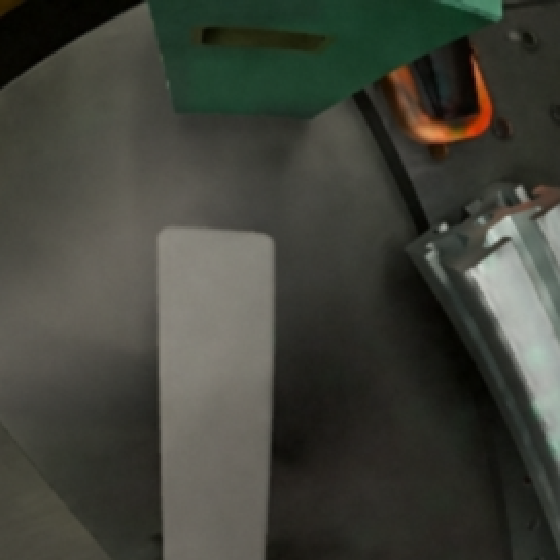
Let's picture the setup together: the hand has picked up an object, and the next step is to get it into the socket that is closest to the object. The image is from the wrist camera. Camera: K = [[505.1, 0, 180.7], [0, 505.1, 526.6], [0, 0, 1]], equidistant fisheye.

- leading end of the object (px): (214, 229)
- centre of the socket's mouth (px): (261, 38)
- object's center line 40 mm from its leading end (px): (212, 495)
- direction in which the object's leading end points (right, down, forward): [0.00, -0.93, -0.37]
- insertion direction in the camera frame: [-0.01, -0.80, -0.60]
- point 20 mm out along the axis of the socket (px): (261, 155)
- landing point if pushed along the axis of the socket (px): (213, 22)
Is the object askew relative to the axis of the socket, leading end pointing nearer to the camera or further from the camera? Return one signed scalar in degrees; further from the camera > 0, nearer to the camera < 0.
15
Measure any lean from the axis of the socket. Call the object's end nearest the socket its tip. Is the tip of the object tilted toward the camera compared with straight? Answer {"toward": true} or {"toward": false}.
{"toward": false}
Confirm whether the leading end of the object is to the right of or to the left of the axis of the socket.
left
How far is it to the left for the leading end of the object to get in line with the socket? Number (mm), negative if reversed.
-7
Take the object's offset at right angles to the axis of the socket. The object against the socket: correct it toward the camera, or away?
away
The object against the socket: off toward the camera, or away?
toward the camera
